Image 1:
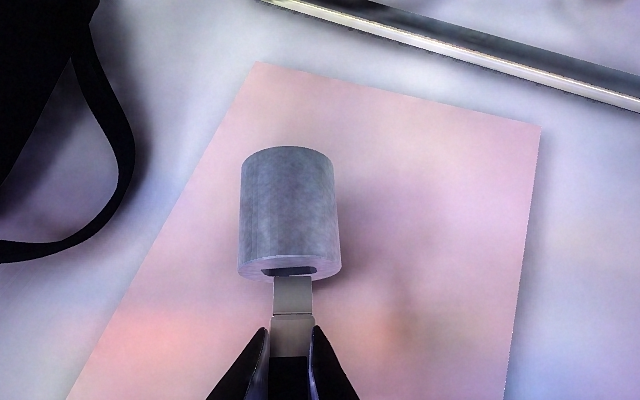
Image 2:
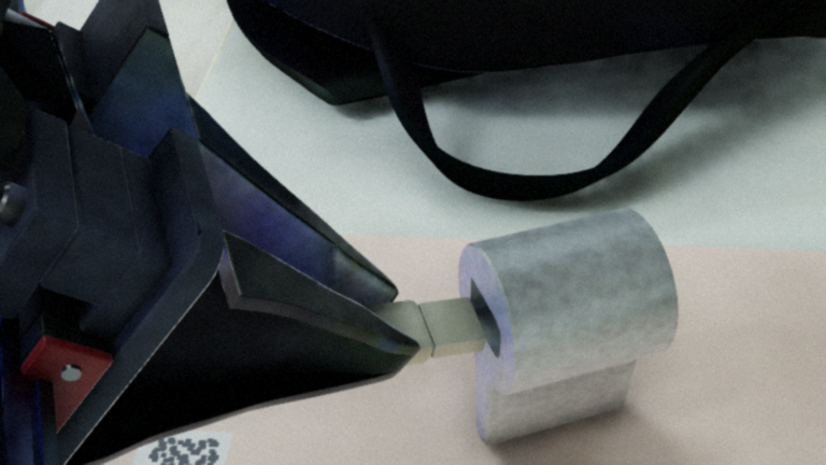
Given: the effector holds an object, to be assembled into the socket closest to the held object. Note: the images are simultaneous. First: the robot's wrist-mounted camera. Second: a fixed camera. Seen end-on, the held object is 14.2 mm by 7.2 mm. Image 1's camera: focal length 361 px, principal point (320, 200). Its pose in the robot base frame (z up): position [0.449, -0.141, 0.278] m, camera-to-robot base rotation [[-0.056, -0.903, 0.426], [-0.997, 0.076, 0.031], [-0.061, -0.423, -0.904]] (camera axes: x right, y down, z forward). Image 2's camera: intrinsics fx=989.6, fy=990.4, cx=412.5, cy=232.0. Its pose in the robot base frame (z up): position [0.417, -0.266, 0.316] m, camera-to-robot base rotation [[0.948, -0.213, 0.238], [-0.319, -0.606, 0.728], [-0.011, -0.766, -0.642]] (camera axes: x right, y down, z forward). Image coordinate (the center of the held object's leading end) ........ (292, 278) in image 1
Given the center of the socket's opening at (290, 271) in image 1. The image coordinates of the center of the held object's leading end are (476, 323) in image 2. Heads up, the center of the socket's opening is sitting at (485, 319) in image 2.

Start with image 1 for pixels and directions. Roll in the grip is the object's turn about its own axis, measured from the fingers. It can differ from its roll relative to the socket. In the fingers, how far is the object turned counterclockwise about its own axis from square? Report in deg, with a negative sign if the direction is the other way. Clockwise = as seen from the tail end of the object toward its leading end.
-6

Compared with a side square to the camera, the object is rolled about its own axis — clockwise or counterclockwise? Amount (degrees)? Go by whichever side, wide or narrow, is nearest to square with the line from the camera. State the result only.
0°

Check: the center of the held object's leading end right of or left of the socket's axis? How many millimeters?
0.8 mm right

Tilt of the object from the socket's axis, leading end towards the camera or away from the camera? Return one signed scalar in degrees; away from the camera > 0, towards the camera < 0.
8

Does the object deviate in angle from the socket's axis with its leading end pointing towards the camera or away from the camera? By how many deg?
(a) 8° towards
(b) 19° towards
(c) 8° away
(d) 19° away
c

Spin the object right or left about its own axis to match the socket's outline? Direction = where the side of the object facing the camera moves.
left

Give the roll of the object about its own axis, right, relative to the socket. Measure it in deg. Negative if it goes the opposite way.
8

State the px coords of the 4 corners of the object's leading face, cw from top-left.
(273, 275), (311, 275), (310, 280), (274, 281)

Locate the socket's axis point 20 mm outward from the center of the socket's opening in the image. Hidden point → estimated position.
(291, 337)

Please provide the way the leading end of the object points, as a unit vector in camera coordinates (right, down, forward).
[-0.04, -0.83, 0.55]

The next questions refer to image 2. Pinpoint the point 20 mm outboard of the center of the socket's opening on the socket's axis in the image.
(397, 341)

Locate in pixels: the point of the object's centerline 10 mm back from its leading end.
(433, 329)

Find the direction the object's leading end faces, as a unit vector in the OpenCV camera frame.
[0.94, -0.10, 0.33]

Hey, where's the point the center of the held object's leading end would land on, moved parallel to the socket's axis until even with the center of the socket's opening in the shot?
(486, 321)

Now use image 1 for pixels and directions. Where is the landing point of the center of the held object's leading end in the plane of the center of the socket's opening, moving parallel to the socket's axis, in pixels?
(292, 271)

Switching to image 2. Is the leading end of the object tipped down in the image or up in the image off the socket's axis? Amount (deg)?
6° down

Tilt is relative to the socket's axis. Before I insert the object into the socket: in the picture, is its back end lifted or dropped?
Lifted
